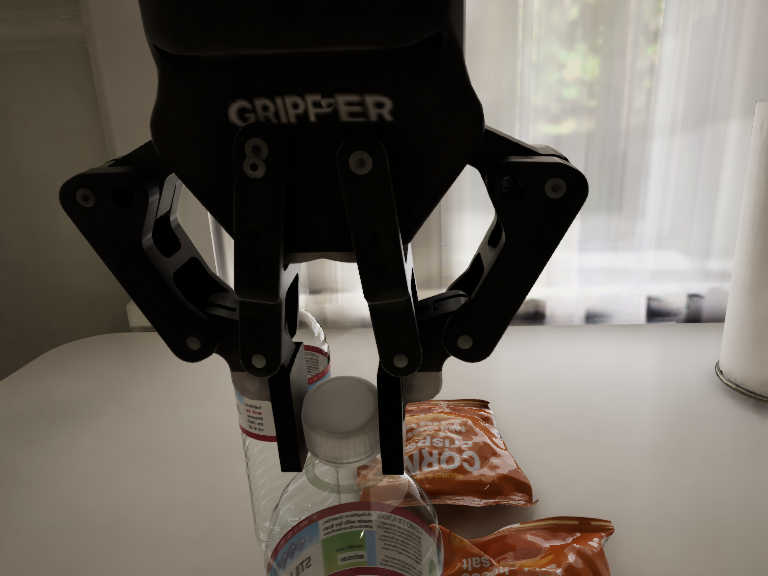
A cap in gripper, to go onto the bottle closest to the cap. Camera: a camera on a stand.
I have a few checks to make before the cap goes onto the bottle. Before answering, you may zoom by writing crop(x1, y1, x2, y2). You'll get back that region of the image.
crop(270, 340, 440, 510)
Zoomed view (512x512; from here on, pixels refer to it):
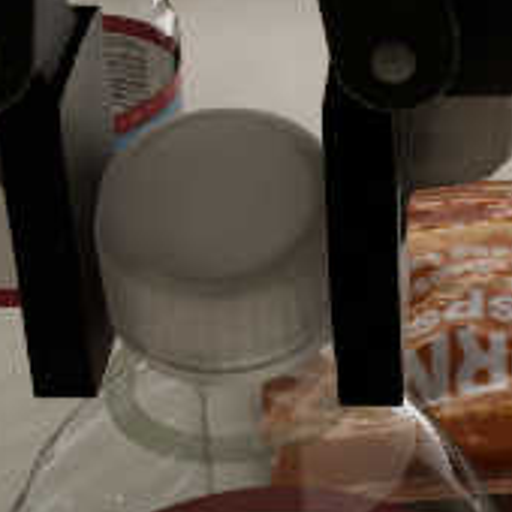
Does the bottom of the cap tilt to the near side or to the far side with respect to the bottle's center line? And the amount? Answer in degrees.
19° to the far side
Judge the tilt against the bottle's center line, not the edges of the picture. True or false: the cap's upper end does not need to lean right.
false
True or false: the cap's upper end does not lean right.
true
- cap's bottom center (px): (231, 279)
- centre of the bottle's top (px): (234, 368)
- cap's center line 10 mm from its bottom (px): (222, 220)
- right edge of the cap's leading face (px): (355, 263)
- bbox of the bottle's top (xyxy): [104, 296, 363, 452]
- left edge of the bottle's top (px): (103, 382)
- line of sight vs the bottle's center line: 55°
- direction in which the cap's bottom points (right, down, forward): [0.05, 0.80, 0.60]
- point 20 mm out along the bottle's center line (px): (221, 214)
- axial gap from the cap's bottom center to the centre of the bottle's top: 12 mm
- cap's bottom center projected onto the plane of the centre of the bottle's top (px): (238, 368)
